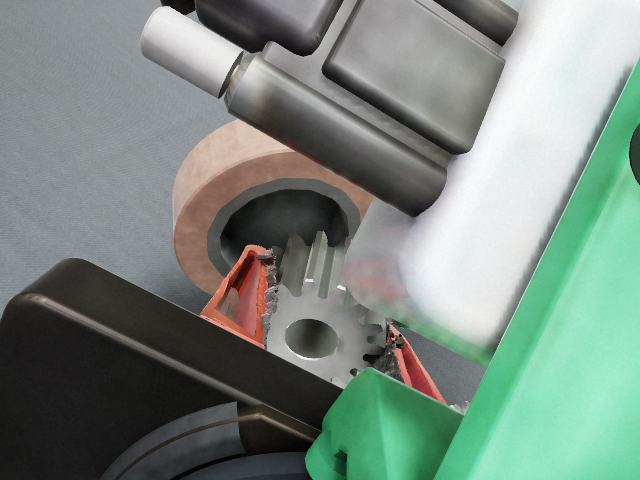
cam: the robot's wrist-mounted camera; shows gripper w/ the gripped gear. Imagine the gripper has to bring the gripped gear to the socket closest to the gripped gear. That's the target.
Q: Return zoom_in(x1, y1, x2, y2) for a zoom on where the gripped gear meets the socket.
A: zoom_in(110, 120, 440, 450)
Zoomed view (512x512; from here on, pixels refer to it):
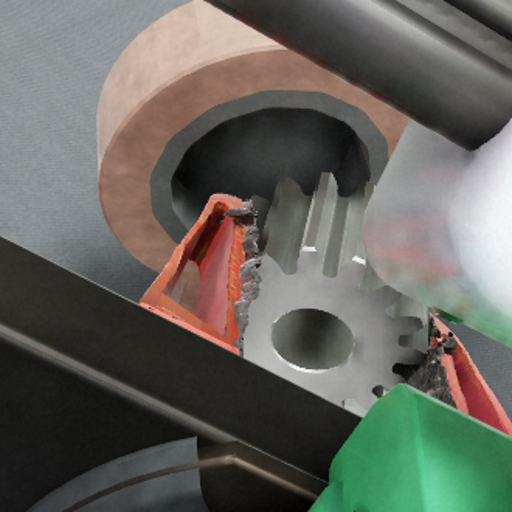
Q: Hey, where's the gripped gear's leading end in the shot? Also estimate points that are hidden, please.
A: (327, 257)
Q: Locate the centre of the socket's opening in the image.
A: (273, 185)
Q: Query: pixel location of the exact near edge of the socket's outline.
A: (251, 111)
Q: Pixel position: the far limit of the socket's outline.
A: (290, 248)
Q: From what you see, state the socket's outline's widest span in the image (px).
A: 203
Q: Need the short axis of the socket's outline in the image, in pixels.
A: 141
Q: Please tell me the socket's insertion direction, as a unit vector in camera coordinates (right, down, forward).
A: [-0.21, -0.70, 0.69]
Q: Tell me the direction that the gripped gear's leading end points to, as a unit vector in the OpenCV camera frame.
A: [0.12, -0.53, 0.84]
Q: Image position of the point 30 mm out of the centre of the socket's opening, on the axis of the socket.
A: (298, 292)
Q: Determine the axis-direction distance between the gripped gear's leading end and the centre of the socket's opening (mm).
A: 20.2
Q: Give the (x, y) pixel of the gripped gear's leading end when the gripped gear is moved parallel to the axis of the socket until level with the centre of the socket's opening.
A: (308, 190)
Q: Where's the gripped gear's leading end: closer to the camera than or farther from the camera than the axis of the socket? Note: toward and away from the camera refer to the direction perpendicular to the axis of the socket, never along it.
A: Farther
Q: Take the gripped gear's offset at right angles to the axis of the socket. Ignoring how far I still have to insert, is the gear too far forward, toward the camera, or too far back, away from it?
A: It's too far back.
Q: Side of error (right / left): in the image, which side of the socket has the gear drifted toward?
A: Right
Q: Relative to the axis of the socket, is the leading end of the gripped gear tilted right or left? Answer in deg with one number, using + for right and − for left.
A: 17
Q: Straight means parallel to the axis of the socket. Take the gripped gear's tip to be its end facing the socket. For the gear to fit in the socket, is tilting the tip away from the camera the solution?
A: No
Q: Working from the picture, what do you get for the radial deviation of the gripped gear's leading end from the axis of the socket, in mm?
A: 8.6
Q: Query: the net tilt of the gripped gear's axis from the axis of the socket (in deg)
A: 23
